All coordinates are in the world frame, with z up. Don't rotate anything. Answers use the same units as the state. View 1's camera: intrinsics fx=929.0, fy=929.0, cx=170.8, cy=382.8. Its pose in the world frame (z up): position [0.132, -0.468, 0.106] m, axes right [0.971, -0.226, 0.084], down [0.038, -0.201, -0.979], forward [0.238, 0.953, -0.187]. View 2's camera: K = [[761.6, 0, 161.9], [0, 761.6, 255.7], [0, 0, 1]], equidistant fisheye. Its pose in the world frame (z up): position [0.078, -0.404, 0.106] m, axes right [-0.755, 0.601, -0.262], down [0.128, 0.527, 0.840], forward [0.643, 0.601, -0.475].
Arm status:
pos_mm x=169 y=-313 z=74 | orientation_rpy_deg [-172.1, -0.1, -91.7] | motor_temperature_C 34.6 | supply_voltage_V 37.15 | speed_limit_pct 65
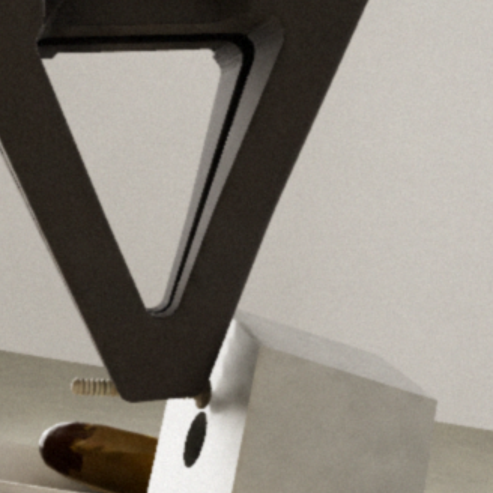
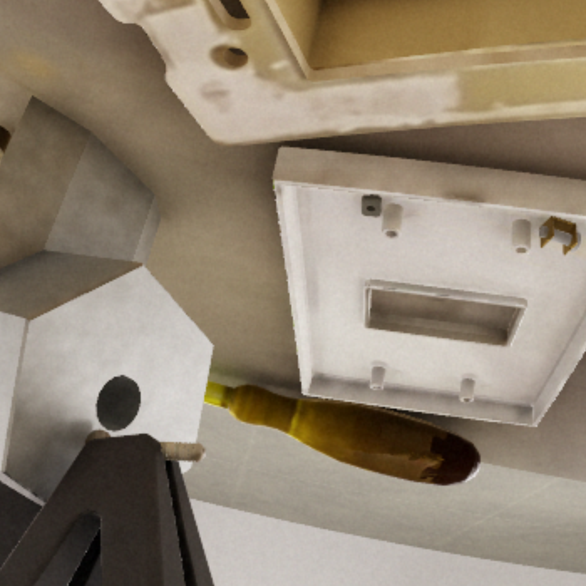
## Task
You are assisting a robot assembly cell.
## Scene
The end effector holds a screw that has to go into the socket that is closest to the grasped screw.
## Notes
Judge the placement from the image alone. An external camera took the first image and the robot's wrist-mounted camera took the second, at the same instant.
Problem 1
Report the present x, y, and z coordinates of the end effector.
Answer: x=169 y=-313 z=74
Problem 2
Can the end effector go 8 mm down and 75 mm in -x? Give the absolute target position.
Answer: x=94 y=-313 z=66
